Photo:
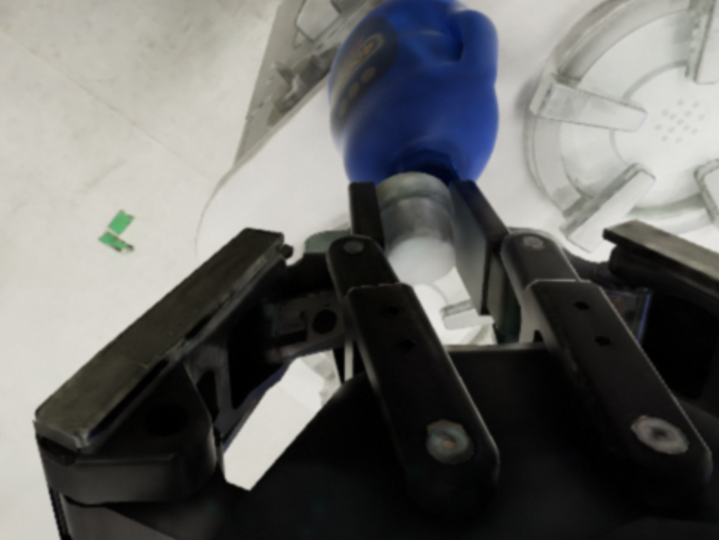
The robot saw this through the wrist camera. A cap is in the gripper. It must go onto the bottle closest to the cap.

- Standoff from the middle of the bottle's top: 2.4 mm
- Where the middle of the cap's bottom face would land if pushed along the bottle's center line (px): (407, 199)
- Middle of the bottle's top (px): (428, 188)
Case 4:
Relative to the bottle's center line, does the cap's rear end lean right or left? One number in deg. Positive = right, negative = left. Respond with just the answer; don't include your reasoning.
0
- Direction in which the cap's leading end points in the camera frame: [-0.02, -0.60, 0.80]
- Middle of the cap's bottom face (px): (408, 204)
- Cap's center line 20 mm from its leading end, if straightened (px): (417, 245)
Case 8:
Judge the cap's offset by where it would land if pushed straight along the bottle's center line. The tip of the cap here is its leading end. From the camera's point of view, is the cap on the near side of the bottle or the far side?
The far side.
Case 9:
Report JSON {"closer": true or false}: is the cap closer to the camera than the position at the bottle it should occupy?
{"closer": false}
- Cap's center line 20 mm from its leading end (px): (419, 252)
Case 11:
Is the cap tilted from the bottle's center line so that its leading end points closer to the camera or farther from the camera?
Closer
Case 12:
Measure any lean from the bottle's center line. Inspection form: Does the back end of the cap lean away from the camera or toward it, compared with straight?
The back end leans 7° away from the camera.
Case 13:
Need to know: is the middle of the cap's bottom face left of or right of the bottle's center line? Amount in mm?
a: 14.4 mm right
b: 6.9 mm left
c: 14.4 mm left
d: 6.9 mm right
b
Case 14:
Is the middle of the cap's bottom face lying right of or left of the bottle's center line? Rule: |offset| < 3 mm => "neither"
Left
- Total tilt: 7°
